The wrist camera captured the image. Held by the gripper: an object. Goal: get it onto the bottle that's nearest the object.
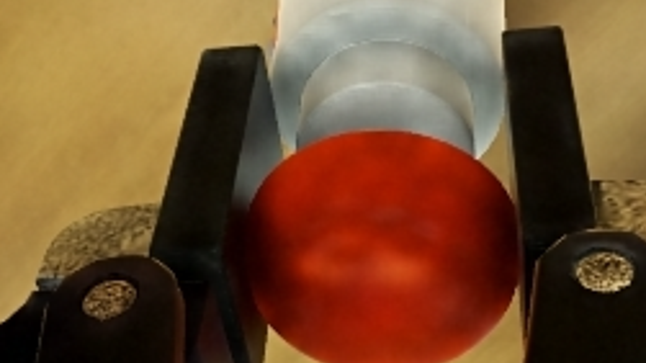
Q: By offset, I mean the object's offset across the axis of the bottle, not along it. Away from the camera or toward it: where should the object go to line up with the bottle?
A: Away from it
